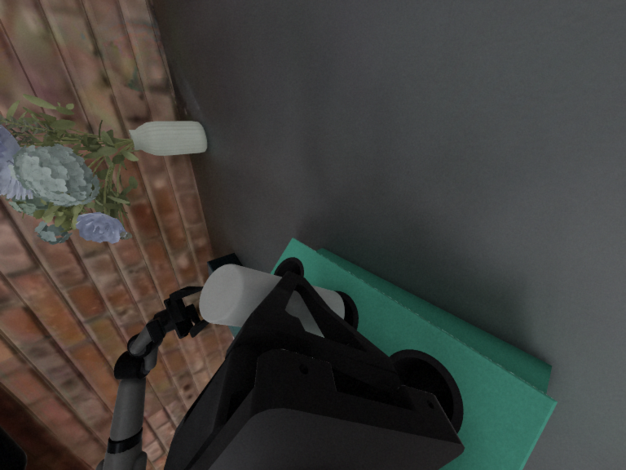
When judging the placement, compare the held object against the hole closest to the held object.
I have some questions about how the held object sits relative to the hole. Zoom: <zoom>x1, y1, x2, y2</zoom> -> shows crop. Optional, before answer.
<zoom>190, 200, 400, 410</zoom>
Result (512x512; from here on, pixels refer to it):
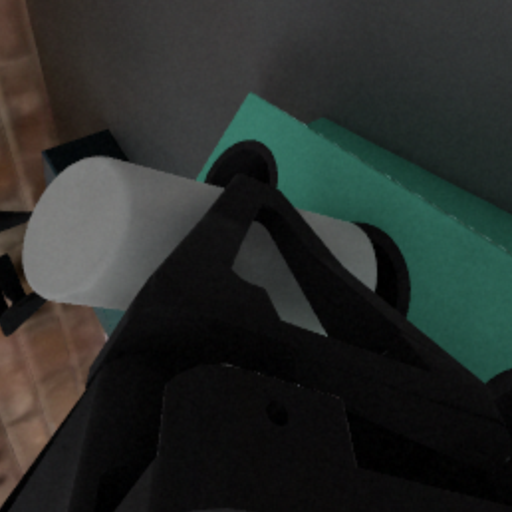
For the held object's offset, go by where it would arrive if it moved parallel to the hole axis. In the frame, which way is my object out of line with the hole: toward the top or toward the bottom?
top
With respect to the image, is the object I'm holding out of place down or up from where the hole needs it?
up
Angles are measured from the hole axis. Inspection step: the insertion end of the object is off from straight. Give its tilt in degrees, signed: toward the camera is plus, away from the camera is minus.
15.4°
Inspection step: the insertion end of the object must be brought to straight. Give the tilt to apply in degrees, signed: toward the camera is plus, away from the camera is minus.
-15.4°
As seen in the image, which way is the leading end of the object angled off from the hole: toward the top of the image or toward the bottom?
top
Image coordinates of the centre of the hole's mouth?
[348, 290]
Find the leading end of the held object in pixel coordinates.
[340, 277]
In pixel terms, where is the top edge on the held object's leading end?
[350, 222]
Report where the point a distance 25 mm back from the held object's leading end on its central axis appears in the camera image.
[275, 264]
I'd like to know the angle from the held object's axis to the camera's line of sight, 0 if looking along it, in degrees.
50.1
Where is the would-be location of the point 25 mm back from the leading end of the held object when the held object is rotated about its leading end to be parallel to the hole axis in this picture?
[292, 262]
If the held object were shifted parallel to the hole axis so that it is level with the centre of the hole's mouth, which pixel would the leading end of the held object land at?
[349, 280]
